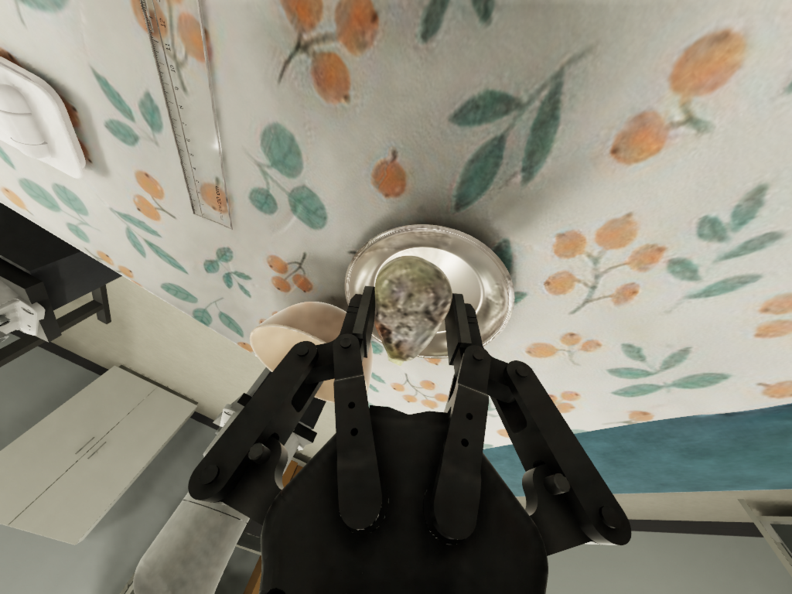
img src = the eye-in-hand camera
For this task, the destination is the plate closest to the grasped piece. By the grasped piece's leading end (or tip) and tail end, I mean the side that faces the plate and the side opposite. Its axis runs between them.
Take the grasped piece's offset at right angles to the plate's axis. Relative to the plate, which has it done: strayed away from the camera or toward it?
toward
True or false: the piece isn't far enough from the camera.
True
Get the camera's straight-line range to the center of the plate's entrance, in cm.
20.7 cm
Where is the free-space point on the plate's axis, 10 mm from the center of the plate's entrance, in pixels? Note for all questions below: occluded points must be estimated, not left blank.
[421, 313]
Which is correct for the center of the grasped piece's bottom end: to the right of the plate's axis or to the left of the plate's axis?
Left
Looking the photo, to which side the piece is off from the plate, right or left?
Left
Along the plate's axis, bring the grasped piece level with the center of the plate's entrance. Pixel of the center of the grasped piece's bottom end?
[419, 276]
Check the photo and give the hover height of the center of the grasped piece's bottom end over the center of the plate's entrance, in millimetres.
41.5 mm
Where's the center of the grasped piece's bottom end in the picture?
[410, 311]
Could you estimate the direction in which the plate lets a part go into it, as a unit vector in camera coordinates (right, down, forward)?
[0.21, -0.61, 0.76]
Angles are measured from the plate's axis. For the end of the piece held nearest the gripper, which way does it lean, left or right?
right
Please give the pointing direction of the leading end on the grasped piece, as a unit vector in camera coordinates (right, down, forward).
[0.06, -0.61, 0.79]
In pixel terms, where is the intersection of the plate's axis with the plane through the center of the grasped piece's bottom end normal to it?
[416, 342]
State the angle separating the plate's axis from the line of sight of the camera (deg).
41 degrees
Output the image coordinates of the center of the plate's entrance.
[423, 305]
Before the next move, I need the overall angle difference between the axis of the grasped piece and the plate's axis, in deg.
9 degrees
